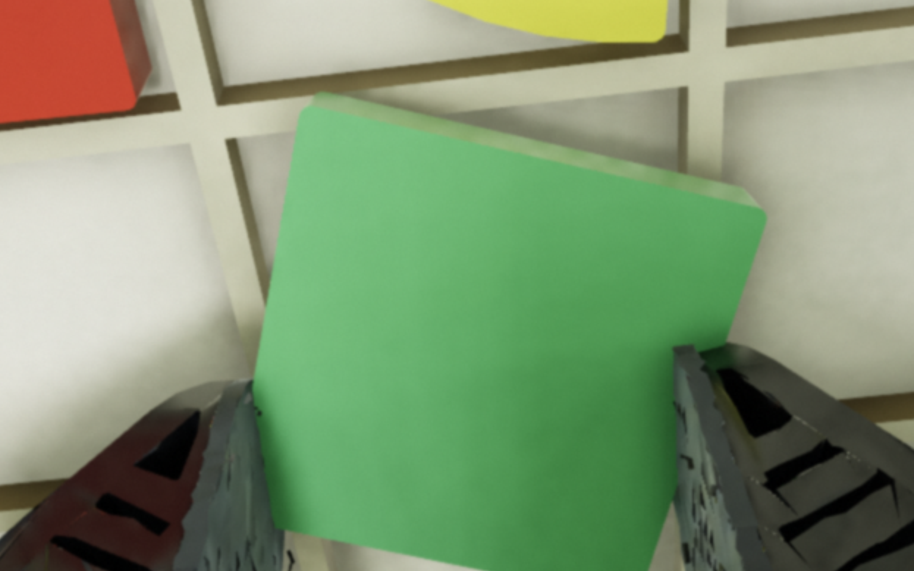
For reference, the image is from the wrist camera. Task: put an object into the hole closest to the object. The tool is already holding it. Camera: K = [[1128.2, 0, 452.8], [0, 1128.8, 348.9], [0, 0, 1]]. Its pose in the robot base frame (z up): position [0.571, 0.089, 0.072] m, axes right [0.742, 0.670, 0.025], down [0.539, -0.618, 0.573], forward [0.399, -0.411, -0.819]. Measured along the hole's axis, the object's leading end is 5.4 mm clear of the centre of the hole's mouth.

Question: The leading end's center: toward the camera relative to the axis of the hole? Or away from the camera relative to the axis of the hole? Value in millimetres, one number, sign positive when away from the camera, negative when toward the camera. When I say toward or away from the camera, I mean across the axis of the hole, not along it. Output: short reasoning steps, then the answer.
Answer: Leading end at (483, 344), hole at (476, 305)
Gap along the axis ≈ 5.4 mm
Pushed straight in, it lands at (479, 298)
Its miss has a component of 7.0 px toward the camera
Scale that way ≈ 12.59 px/mm
Offset = 7.0 / 12.59 = 0.6 mm
Answer: -0.6
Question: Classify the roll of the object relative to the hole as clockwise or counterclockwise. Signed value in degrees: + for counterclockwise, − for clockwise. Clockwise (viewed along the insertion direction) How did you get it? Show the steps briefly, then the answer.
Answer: Across its leading end, its midline runs from (276, 299) to (685, 388)
Matched to the hole, that would run from (276, 362) to (694, 324)
So it's rolled about 19° clockwise
Answer: -19
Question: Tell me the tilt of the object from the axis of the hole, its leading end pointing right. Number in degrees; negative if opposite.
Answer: 2
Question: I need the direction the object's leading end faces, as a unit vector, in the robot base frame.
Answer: [0.19, -0.14, -0.97]
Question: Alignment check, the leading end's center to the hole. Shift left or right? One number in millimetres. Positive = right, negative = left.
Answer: -0.3
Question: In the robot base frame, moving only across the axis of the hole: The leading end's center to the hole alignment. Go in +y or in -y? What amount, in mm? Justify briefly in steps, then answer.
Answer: Move right ≈ -0.3 mm, along [0.69, 0.73, 0.00]
Move away from the camera ≈ 0.6 mm, along [0.73, -0.69, 0.00]
y: -0.3 × 0.73 + 0.6 × -0.69 = -0.6 mm
Answer: -y, 0.6 mm
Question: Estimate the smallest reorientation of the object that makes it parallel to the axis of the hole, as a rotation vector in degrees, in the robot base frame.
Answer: [8, 11, 0]
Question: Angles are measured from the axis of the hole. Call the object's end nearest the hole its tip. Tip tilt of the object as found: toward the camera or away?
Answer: As found, the tip is tilted 13° away from the camera.
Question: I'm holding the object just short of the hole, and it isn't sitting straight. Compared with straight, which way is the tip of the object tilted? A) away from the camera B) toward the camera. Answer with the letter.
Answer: A
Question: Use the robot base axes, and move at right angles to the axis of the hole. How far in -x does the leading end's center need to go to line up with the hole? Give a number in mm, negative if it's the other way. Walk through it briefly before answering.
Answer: Move right ≈ -0.3 mm, along [0.69, 0.73, 0.00]
Move away from the camera ≈ 0.6 mm, along [0.73, -0.69, 0.00]
x: -0.3 × 0.69 + 0.6 × 0.73 = 0.2 mm
Answer: -0.2
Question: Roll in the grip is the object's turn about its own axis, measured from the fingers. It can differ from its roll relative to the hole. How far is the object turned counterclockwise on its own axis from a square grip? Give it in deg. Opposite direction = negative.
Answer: -18
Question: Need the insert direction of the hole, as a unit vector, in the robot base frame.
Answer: [0.00, 0.00, -1.00]
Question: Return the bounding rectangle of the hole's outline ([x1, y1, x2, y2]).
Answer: [221, 83, 690, 481]
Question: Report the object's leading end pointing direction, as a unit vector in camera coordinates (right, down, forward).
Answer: [0.02, -0.37, 0.93]
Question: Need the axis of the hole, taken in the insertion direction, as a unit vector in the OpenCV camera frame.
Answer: [-0.03, -0.57, 0.82]
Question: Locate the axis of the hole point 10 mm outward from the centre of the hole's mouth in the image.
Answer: (483, 395)
